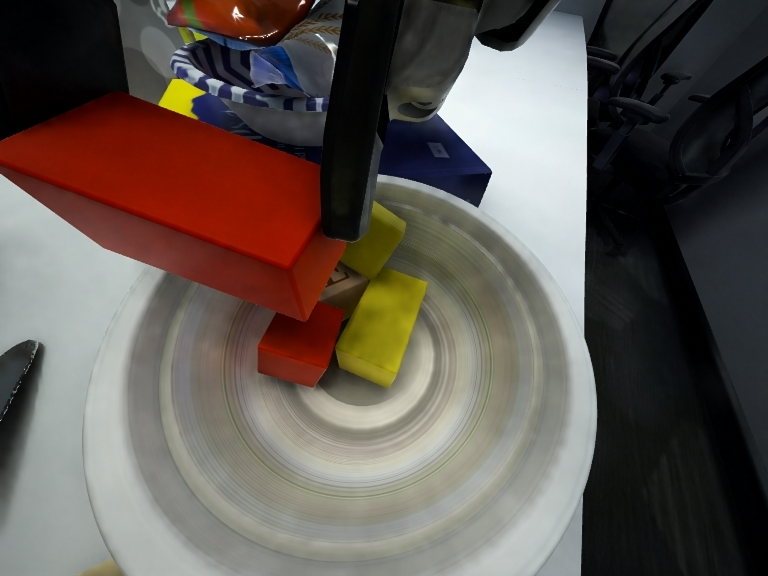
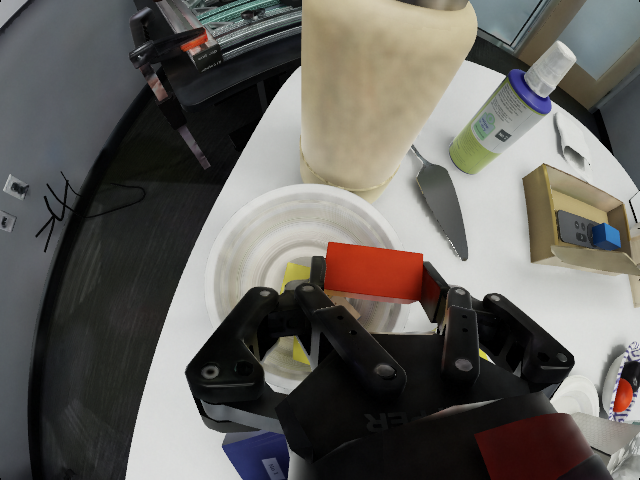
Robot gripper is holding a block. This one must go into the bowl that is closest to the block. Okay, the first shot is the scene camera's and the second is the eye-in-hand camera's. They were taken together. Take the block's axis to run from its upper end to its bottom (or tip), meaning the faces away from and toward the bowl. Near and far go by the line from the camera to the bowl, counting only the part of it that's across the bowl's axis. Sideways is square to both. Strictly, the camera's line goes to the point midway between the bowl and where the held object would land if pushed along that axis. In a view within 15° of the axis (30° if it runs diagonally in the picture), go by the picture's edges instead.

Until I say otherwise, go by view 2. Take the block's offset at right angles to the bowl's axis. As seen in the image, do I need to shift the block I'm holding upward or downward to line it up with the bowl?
downward

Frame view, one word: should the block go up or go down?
down

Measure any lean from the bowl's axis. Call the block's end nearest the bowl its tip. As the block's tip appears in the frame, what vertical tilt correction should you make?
Tip tilted up

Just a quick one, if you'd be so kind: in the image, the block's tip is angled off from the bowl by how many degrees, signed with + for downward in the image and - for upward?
+5°

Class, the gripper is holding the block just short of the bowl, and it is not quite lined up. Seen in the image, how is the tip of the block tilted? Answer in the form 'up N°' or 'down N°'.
down 5°

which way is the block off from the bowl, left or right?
right

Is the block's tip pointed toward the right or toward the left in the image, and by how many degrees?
Toward the right, 5°

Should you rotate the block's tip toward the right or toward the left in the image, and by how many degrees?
Toward the left, 5°

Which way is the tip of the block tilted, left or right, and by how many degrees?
Right, 5 degrees
